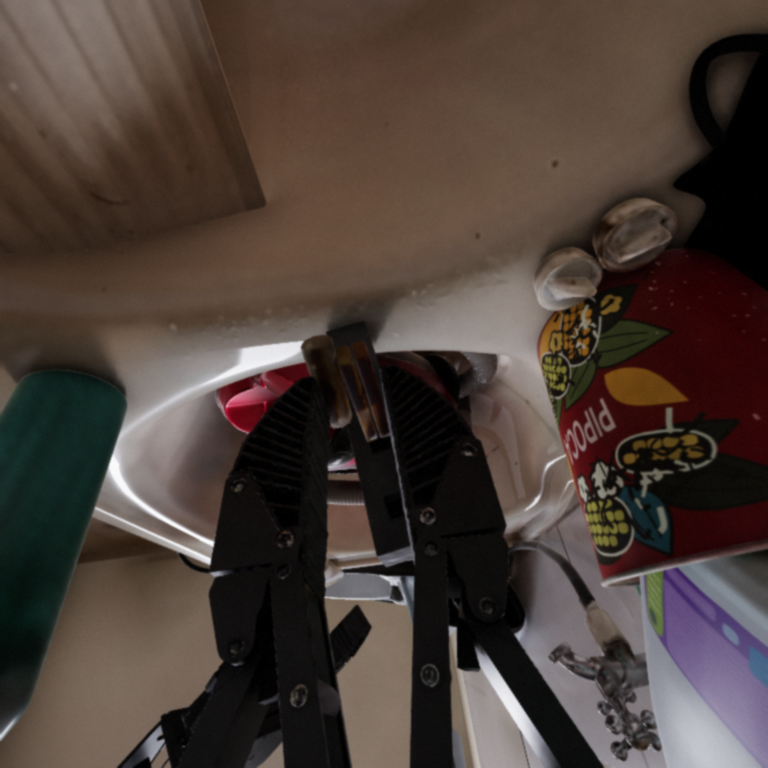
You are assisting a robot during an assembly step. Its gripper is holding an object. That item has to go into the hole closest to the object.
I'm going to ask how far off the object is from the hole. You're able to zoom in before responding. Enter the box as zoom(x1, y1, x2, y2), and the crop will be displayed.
zoom(320, 380, 450, 510)
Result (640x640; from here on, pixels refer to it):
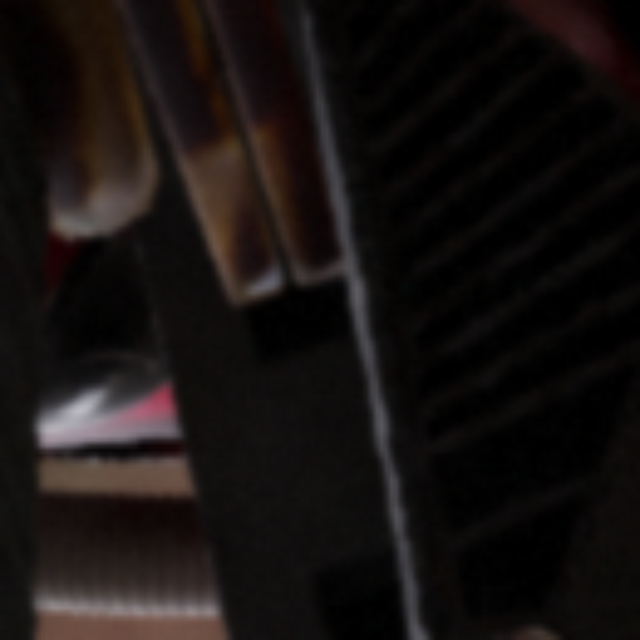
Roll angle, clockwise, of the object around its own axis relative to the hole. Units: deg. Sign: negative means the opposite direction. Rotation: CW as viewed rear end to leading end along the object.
0
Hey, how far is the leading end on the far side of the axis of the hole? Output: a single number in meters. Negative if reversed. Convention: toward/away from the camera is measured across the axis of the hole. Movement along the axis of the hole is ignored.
-0.0021
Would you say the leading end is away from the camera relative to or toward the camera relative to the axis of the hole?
Toward
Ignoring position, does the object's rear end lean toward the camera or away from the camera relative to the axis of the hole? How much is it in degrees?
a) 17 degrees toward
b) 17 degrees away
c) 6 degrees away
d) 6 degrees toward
c
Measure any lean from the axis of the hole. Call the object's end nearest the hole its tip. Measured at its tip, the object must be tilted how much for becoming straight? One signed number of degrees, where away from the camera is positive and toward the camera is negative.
+6°
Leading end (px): (281, 252)
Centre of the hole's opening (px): (301, 298)
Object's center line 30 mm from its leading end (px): (219, 57)
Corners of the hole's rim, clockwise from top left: (229, 272), (348, 234), (376, 325), (253, 364)
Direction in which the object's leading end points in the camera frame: [0.16, 0.66, 0.74]
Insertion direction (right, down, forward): [0.16, 0.57, 0.80]
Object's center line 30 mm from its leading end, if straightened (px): (219, 87)
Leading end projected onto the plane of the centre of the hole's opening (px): (305, 315)
